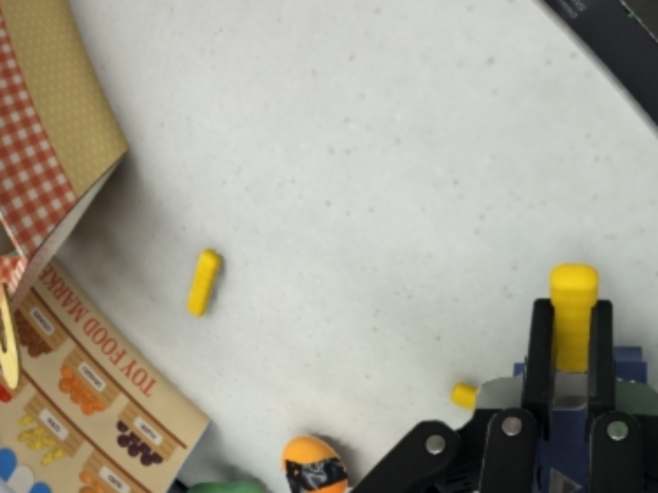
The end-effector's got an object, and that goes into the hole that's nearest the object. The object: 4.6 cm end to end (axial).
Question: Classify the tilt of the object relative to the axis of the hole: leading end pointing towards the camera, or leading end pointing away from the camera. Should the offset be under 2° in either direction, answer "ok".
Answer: towards

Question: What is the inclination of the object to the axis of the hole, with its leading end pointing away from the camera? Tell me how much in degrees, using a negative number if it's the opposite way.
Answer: -10

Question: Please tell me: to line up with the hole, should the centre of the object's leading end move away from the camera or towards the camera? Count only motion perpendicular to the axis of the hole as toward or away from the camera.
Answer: towards

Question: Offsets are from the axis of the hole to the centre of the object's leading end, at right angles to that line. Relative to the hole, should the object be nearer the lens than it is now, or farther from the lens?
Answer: Nearer
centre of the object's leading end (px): (572, 364)
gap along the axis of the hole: 3.7 mm

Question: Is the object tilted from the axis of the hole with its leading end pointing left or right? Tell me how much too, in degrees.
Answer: left, 11°

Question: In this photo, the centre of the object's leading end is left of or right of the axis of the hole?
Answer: right
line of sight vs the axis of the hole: 19°
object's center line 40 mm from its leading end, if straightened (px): (556, 312)
